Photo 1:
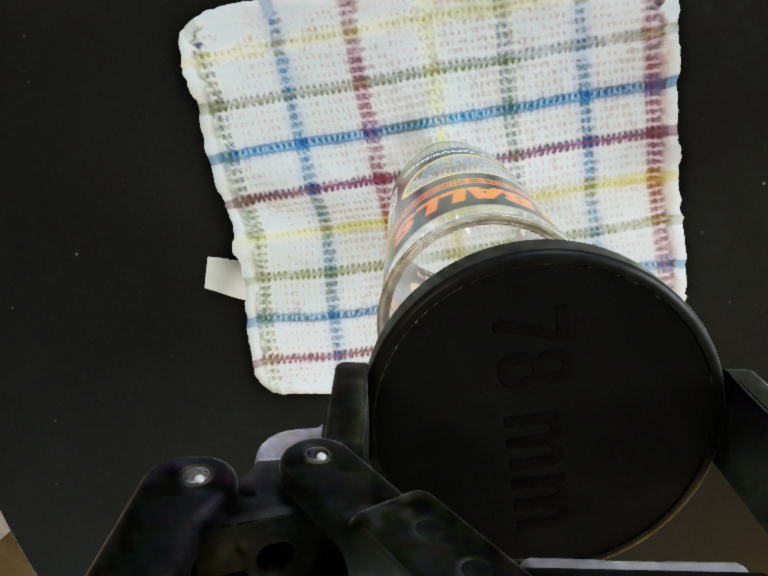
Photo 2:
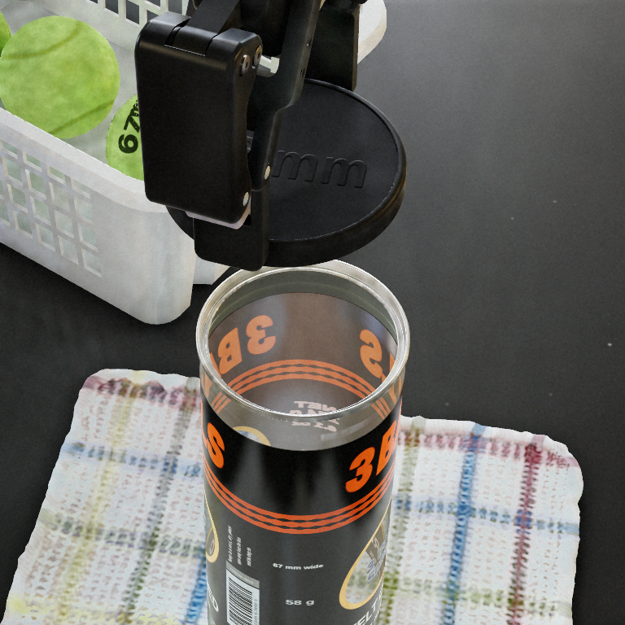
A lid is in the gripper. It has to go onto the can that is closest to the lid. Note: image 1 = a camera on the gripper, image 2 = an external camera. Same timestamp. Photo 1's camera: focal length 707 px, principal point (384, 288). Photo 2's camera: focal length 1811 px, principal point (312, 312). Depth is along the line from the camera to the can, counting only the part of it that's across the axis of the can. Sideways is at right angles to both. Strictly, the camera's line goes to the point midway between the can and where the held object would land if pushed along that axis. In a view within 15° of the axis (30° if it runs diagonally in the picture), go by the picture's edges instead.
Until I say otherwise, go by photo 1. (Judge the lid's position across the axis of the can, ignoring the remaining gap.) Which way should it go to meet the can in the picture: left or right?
Left
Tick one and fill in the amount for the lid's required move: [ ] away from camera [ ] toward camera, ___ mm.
Away from camera, 8.3 mm
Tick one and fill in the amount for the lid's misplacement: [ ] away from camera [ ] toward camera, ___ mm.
Toward camera, 8.3 mm
